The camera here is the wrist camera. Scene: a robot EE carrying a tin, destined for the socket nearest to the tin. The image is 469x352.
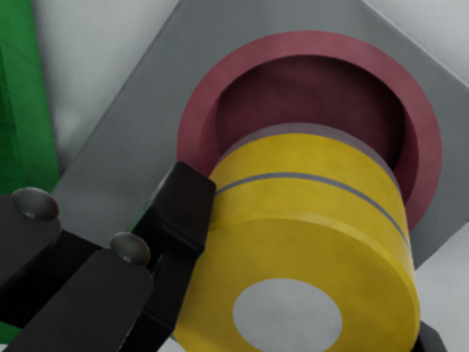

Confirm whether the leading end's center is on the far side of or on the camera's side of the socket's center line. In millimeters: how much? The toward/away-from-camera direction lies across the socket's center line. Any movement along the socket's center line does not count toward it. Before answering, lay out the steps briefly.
Leading end at x=303, y=209, socket at x=307, y=163
Gap along the axis ≈ 2.4 mm
Pushed straight in, it lands at x=303, y=203
Its miss has a component of 40.8 px away from the camera
Scale that way ≈ 4.63 px/mm
Offset = 40.8 / 4.63 = 8.8 mm
Final answer: Far side, 8.8 mm
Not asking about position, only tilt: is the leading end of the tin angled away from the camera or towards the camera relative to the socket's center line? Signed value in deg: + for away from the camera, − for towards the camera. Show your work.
If it were straight, the tin would be seen about 30° from end-on
It's seen about 36° from end-on
Its back end leans 36 - 30 = 6° away from the camera, so its leading end points towards the camera
Final answer: -6
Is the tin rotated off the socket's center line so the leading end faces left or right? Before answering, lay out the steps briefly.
Leading end at x=303, y=209
20 mm back along its center line: x=292, y=285
If it were straight, that would be at x=298, y=274
The difference has a component of 5.7 px left
At about 6.4 px/mm, that's 5.7 / 6.4 = 0.9 mm
Its back end leans asin(0.9 / 20) = 3° that way, so its leading end points right
Final answer: Right
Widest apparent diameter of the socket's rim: 220 px
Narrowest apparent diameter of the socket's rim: 200 px
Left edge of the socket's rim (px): x=198, y=155
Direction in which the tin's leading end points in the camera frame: [0.11, -0.45, 0.88]
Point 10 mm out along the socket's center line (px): x=305, y=187
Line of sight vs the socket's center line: 25°
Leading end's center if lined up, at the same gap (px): x=306, y=168
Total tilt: 7°
